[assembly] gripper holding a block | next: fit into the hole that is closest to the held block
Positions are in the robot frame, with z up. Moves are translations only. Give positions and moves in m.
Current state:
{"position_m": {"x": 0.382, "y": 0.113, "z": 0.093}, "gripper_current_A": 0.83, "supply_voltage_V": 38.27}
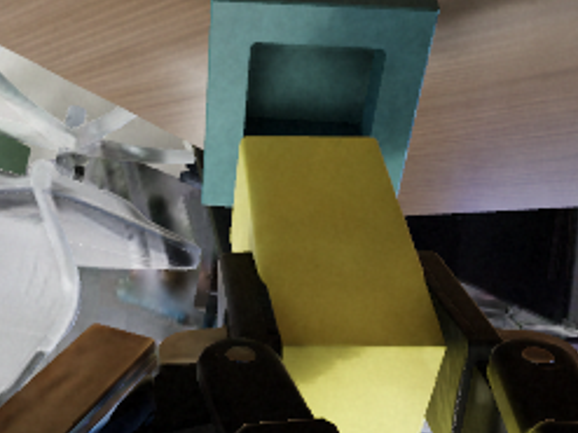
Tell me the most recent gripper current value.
0.83 A
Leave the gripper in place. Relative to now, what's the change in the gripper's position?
{"x": 0.000, "y": 0.000, "z": 0.000}
